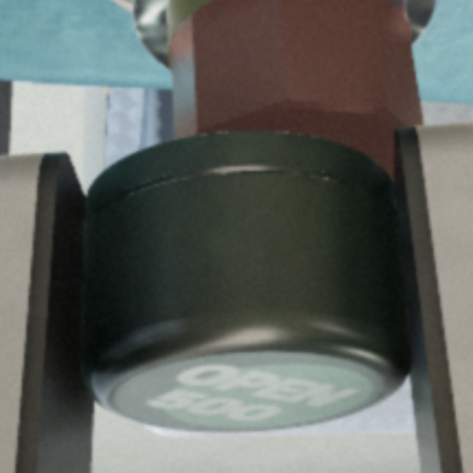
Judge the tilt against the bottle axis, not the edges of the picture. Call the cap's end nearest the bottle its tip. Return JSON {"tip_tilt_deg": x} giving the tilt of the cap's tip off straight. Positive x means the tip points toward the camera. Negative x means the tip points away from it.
{"tip_tilt_deg": 2}

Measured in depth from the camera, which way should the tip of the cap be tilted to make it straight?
Away from the camera

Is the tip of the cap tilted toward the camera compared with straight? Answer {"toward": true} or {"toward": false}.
{"toward": true}

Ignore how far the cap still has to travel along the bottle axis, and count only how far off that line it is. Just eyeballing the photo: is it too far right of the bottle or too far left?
It's too far left.
